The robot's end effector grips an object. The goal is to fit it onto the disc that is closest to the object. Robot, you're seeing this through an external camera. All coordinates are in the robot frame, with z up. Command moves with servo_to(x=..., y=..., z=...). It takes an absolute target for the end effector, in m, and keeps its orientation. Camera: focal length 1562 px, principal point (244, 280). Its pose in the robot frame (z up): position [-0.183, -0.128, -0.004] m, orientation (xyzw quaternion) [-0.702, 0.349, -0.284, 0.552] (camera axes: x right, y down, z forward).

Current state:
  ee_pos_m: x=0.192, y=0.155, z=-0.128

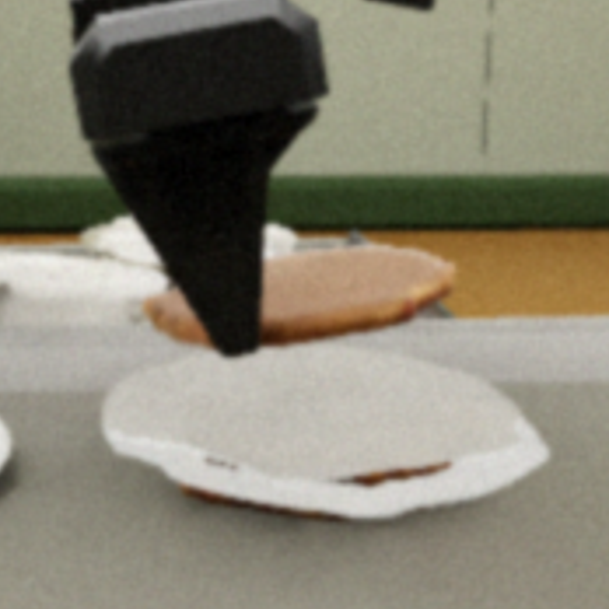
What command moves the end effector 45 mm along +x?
servo_to(x=0.237, y=0.155, z=-0.128)
